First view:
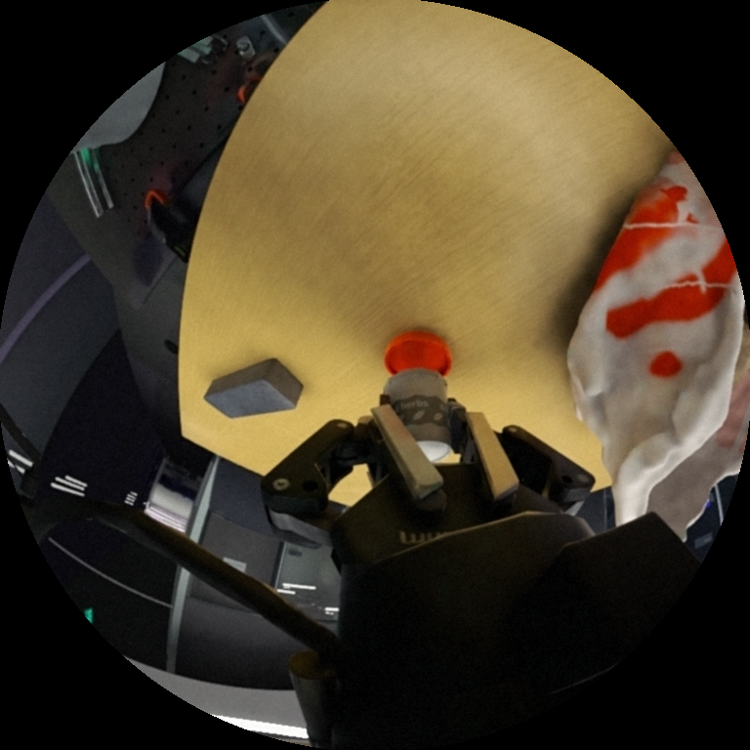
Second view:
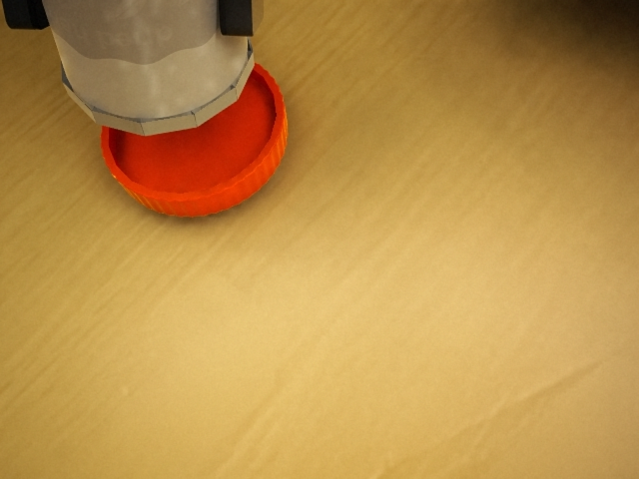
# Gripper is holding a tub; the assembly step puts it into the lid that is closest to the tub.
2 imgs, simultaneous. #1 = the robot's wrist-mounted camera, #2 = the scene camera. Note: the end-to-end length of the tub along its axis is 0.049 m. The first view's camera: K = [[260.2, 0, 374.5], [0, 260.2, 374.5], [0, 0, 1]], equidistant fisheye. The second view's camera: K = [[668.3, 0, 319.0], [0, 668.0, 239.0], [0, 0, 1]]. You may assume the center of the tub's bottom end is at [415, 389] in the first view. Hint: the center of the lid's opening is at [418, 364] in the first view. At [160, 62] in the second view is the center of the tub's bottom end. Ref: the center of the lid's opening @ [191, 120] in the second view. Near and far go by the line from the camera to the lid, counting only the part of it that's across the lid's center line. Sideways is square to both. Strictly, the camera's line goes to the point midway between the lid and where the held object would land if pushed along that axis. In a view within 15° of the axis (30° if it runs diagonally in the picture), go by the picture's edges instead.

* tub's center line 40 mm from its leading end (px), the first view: [420, 440]
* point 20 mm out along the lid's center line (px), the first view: [416, 385]
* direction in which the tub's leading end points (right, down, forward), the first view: [0.01, -0.75, 0.66]
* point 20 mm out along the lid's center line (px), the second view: [168, 69]
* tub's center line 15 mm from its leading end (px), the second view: [147, 12]
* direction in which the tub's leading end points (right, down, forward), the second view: [-0.01, 0.50, 0.86]
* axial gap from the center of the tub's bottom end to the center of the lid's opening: 23.6 mm
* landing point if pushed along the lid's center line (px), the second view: [188, 122]
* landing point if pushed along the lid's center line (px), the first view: [416, 364]
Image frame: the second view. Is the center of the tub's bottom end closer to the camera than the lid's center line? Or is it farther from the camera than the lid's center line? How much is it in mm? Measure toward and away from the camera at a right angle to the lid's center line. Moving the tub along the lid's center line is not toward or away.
closer, 0.3 mm
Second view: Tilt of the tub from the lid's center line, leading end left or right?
left
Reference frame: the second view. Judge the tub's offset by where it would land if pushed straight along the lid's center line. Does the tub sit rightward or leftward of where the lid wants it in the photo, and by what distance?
Leftward, 1.0 mm
